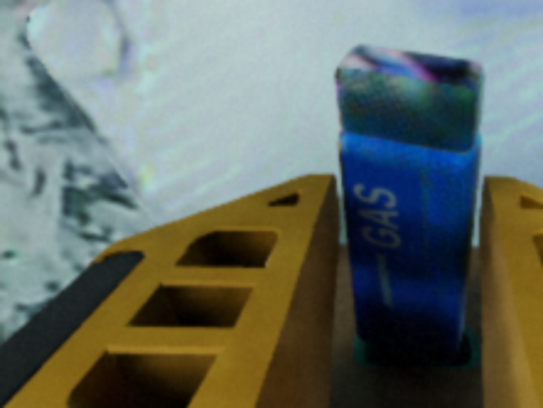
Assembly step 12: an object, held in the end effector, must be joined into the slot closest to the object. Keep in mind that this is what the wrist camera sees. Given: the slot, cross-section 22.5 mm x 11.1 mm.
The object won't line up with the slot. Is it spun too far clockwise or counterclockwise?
It's spun 18° too far clockwise.

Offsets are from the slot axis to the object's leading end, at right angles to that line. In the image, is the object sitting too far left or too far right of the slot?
Left

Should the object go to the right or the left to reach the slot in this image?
The right

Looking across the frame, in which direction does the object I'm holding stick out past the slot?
To the left.

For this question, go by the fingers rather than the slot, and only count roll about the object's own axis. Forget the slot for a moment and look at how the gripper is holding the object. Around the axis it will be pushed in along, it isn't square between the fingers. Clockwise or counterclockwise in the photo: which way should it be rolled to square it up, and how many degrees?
counterclockwise, 15 degrees

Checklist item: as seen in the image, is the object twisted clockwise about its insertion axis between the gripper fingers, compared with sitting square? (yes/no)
Yes

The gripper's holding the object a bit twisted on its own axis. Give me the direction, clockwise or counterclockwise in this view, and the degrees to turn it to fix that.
Counterclockwise, 15°

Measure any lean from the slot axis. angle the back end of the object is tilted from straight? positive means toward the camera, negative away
+17°
